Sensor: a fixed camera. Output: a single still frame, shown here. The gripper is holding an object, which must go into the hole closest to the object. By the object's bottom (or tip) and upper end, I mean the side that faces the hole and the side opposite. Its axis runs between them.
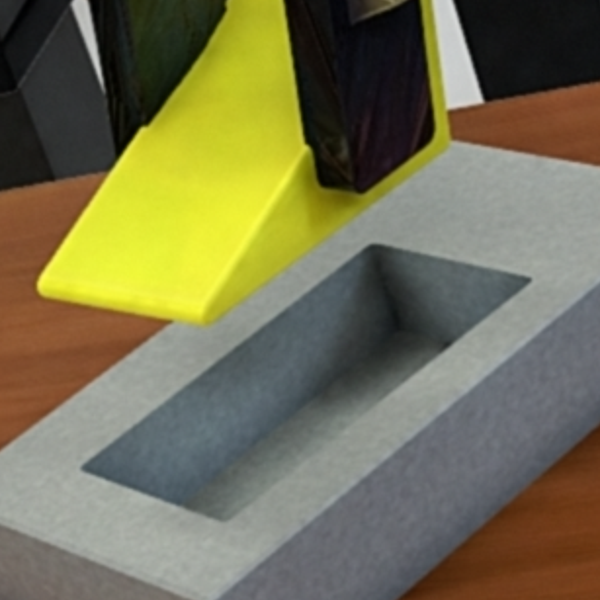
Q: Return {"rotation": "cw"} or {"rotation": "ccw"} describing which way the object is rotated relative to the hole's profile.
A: {"rotation": "ccw"}
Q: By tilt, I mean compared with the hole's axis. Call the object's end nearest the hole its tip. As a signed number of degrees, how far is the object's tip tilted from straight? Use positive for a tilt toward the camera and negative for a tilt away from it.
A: +2°
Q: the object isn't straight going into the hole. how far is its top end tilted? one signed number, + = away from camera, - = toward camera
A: +2°
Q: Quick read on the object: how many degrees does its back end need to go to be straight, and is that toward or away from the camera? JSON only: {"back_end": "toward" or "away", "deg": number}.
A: {"back_end": "toward", "deg": 2}
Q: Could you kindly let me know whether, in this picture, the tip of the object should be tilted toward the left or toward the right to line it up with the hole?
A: The tip should be tilted toward the right.
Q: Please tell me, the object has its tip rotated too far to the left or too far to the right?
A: Too far to the left.
